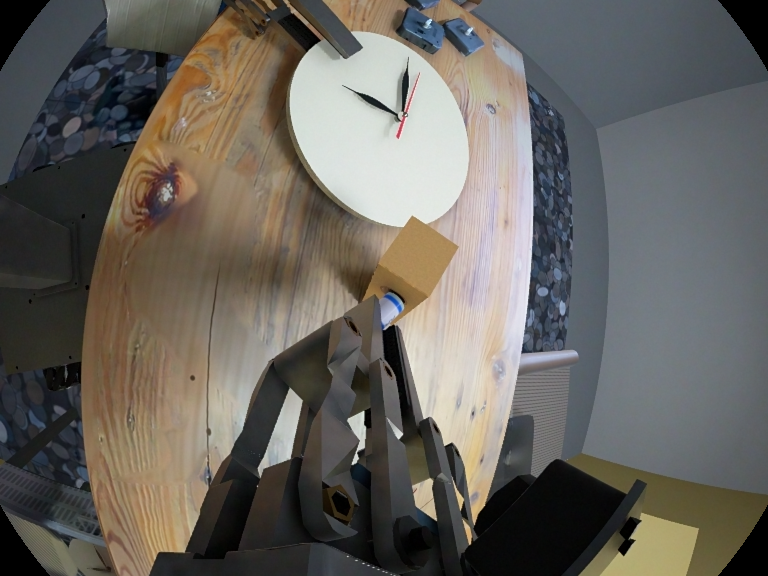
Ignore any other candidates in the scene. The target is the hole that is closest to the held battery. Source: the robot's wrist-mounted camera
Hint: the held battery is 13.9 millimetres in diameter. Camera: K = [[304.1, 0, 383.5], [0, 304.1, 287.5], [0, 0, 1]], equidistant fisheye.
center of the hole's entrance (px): [393, 295]
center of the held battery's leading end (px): [395, 300]
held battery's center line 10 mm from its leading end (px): [384, 311]
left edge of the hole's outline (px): [382, 288]
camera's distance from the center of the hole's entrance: 18.8 cm
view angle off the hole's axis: 72.0°
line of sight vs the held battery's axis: 65.8°
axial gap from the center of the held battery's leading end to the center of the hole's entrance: 2.9 mm
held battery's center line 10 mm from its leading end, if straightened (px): [387, 314]
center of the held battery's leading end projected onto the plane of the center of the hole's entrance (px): [398, 297]
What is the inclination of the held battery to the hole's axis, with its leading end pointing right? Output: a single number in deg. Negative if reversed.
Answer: +11.8
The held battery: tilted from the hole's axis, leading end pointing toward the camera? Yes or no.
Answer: no
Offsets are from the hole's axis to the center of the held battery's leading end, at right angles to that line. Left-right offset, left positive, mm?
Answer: -2.9 mm
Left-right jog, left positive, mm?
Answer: 2.9 mm
